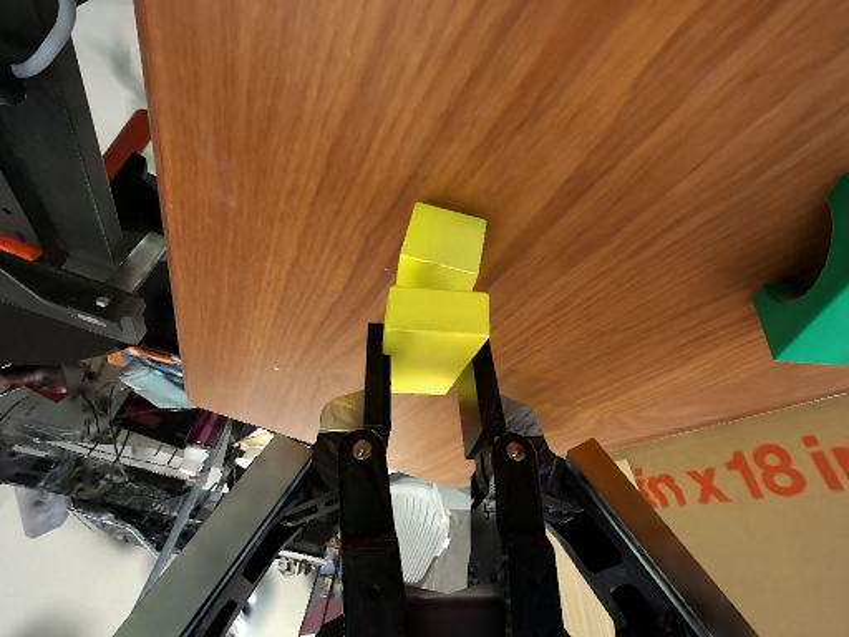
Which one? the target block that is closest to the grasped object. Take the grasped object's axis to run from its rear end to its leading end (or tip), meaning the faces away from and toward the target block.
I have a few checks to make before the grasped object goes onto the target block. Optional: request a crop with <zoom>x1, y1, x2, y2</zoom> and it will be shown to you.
<zoom>310, 200, 530, 420</zoom>
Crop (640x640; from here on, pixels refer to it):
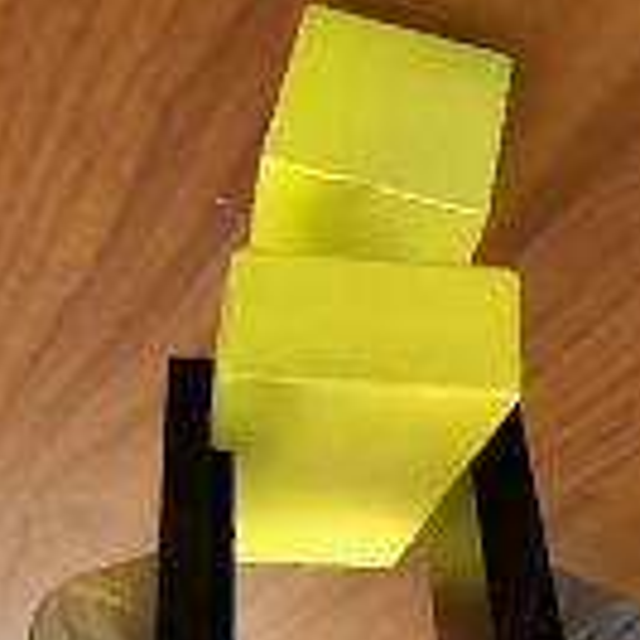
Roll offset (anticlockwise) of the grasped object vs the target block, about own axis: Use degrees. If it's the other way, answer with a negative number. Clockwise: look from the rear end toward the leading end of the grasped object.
-1
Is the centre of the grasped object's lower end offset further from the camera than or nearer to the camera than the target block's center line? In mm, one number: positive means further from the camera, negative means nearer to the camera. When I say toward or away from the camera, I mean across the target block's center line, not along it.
-0.1
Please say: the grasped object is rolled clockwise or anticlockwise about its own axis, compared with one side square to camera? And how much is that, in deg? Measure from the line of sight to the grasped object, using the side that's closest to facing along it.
Clockwise, 9°
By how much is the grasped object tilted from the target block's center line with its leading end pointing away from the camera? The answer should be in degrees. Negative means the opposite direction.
-8
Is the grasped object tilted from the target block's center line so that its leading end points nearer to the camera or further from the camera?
Nearer
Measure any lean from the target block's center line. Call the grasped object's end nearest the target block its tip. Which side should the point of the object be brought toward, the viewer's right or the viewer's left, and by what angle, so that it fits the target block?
The viewer's right, 12°
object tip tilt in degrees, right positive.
-12
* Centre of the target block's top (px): (355, 264)
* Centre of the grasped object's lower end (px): (330, 378)
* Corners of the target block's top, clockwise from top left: (258, 159), (493, 219), (437, 353), (237, 302)
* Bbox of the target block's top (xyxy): [237, 159, 493, 353]
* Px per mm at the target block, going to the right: 7.7
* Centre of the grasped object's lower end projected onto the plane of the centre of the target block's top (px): (357, 264)
